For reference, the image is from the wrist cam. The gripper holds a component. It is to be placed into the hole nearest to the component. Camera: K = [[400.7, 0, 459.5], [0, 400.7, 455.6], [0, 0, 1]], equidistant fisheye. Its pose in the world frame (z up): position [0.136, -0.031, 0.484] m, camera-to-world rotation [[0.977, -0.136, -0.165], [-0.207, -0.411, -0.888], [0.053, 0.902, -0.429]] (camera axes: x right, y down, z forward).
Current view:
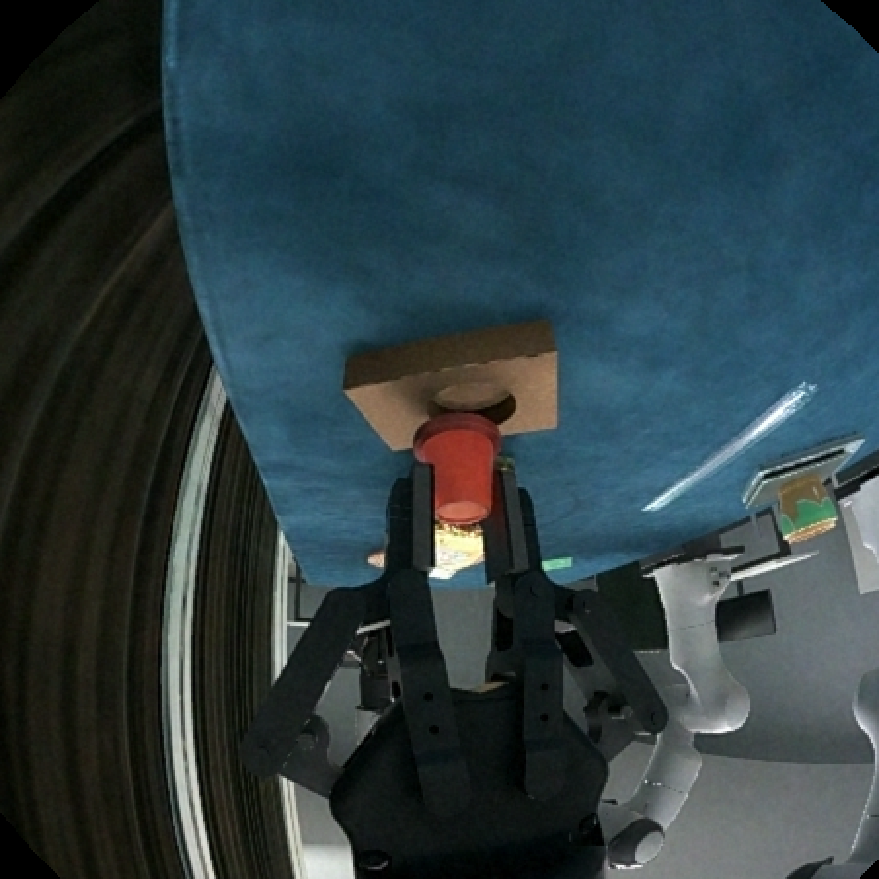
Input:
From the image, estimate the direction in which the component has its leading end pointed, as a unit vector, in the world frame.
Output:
[-0.03, -0.10, -0.99]
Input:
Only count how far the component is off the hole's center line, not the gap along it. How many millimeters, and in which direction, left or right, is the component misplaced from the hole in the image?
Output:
6.5 mm, left
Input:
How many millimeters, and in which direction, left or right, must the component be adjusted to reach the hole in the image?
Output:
6.5 mm, right
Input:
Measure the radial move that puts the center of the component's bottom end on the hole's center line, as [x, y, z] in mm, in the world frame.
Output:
[6.4, -1.3, 0.0]
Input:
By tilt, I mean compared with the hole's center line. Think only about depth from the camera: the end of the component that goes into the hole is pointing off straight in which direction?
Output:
Away from the camera
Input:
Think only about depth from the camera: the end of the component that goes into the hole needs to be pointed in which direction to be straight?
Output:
Toward the camera
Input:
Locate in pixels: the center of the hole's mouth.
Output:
(471, 409)
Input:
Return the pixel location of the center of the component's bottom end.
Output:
(456, 438)
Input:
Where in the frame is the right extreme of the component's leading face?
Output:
(500, 435)
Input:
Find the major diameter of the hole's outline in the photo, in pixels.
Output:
91
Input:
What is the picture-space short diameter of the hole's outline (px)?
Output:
48
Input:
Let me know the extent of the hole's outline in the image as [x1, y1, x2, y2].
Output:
[426, 382, 516, 431]
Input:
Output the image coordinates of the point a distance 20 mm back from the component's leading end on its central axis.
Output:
(459, 485)
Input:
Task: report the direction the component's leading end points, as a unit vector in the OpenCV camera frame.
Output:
[-0.06, -0.85, 0.52]
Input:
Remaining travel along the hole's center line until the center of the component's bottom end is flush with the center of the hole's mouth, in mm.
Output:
12.8 mm
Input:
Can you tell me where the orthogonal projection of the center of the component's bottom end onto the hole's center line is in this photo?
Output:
(474, 438)
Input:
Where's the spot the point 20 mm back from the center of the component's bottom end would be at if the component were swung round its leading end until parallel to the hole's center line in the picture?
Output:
(459, 488)
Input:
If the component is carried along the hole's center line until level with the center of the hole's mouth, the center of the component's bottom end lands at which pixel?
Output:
(455, 410)
